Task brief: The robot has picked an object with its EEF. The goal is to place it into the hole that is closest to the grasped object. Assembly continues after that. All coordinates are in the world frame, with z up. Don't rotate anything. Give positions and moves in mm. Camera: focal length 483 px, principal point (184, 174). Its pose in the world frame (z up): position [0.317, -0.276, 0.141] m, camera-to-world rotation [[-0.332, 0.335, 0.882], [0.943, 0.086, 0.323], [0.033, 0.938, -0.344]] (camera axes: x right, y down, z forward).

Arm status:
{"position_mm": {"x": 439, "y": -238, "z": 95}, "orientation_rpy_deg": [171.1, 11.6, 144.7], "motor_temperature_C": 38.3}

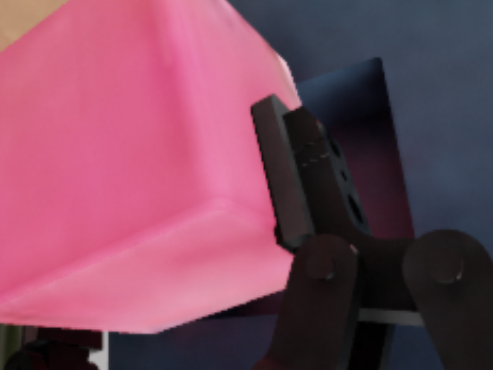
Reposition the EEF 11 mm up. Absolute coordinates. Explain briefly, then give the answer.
Now at {"x": 439, "y": -238, "z": 95}
Move by {"x": 0, "y": 0, "z": 11}
x: 439 + 0 = 439
y: -238 + 0 = -238
z: 95 + 11 = 106
Answer: {"x": 439, "y": -238, "z": 106}
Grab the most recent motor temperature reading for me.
38.3 C
